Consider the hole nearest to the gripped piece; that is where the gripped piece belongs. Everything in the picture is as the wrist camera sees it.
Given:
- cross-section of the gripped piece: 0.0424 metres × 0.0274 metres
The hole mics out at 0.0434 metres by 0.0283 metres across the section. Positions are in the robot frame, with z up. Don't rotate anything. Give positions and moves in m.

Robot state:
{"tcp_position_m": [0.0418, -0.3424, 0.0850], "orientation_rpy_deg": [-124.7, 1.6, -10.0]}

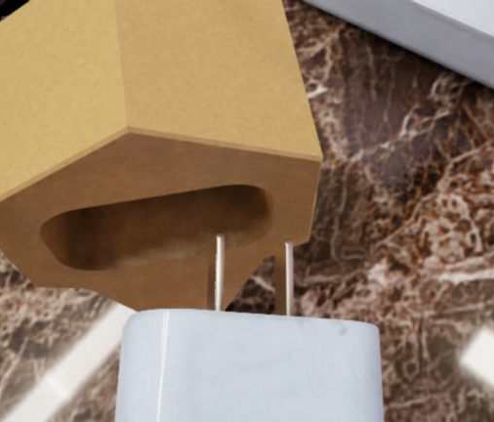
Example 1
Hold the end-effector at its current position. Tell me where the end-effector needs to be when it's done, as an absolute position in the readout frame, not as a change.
[0.0418, -0.3424, 0.0850]
